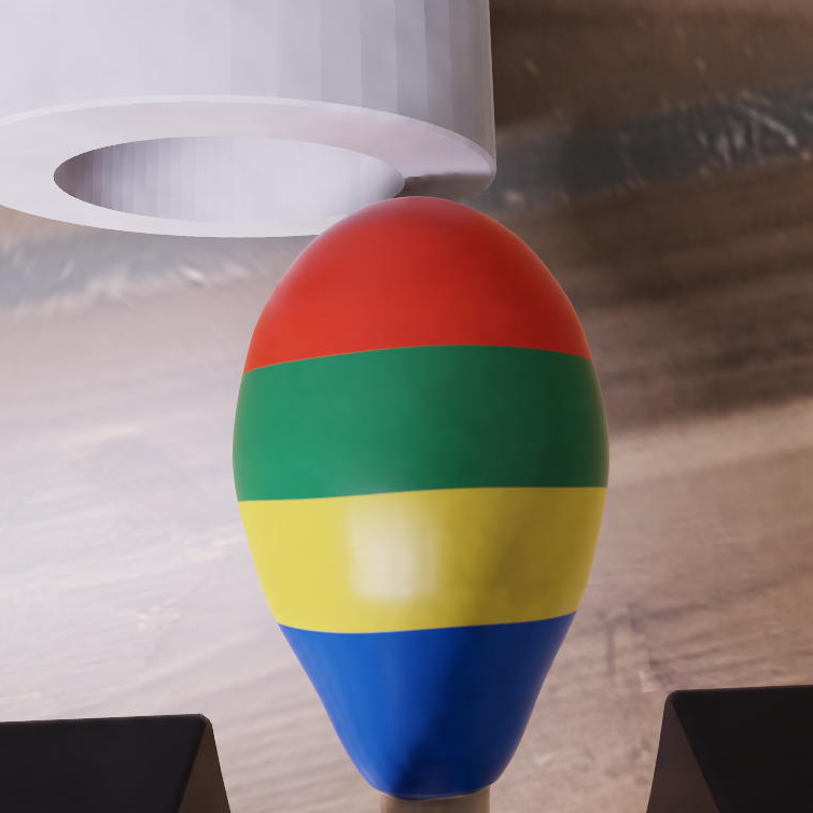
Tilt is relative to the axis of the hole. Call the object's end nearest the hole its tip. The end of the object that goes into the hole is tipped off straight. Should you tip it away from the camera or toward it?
toward

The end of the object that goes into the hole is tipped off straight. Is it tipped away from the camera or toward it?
away

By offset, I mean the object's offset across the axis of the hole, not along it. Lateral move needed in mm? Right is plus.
-29 mm

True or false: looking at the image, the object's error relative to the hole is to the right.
True

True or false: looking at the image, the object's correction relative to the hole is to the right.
False
